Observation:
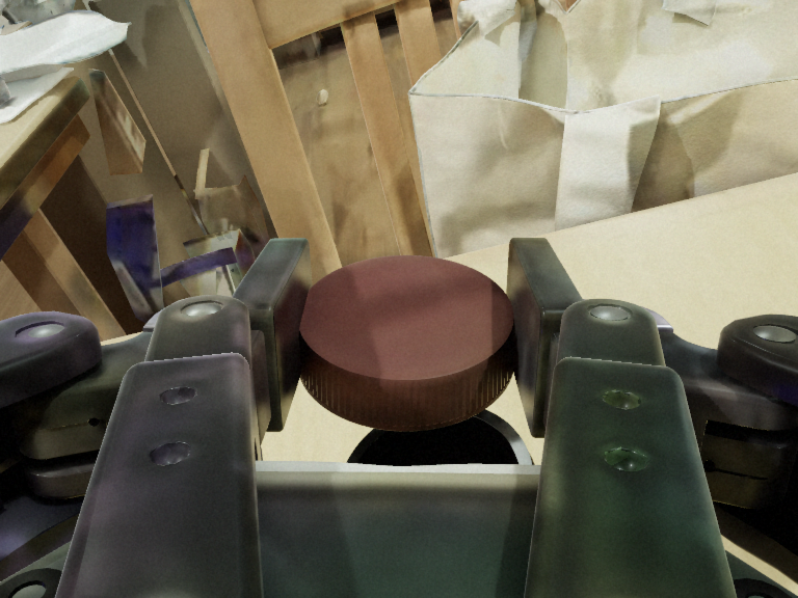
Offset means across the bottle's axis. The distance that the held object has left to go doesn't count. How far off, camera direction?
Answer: 23 mm too far from the camera.
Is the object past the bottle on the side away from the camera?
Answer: Yes
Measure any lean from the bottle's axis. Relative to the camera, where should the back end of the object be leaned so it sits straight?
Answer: Toward the camera
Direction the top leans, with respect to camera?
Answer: Away from the camera.
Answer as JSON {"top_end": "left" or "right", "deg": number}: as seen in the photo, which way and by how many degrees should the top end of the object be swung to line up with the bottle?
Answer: {"top_end": "left", "deg": 14}
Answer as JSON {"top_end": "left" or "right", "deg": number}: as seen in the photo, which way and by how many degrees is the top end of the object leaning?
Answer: {"top_end": "right", "deg": 14}
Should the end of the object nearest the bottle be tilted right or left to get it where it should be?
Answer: right
